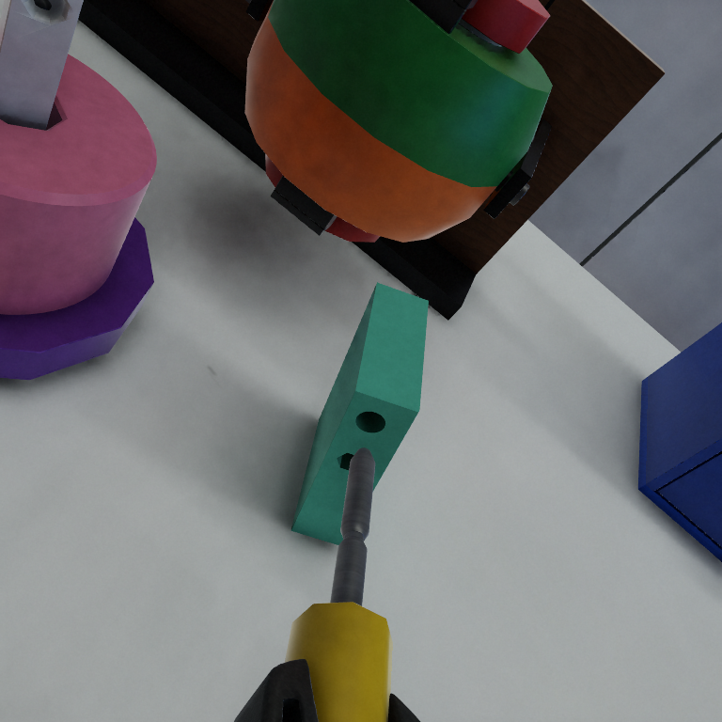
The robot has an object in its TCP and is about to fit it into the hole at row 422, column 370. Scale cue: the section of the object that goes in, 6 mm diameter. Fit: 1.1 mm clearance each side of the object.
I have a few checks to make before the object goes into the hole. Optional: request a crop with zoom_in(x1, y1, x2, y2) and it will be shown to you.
zoom_in(250, 340, 490, 580)
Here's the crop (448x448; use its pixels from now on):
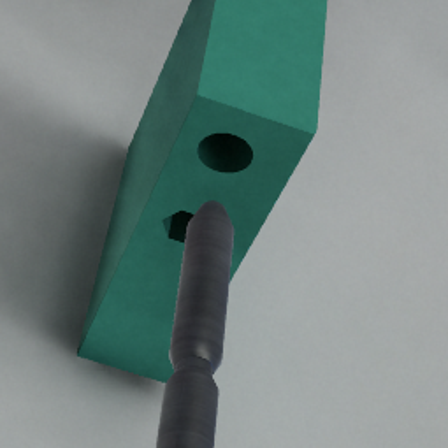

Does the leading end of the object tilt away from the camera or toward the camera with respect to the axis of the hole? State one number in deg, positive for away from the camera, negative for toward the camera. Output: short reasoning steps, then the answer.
If it were straight, the object would be seen about 48° from end-on
It's seen about 42° from end-on
Its rear end leans 48 - 42 = 6° toward the camera, so its leading end points away from the camera
So: 6

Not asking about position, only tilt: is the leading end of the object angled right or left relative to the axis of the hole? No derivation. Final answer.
Left

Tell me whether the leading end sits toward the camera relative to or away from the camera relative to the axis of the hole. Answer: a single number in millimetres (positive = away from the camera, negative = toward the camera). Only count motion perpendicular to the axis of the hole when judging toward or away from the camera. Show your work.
Leading end at [213, 209], hole at [225, 153]
Gap along the axis ≈ 16.7 mm
Pushed straight in, it lands at [227, 120]
Its miss has a component of 33.0 px toward the camera
Scale that way ≈ 5.0 px/mm
Offset = 33.0 / 5.0 = 6.6 mm
So: -6.6

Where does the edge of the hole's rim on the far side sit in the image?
[221, 172]

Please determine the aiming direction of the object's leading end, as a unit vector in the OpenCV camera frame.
[0.08, -0.55, 0.83]

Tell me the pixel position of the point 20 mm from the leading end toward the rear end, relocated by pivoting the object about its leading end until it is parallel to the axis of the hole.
[191, 337]

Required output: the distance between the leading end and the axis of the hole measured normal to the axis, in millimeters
6.6
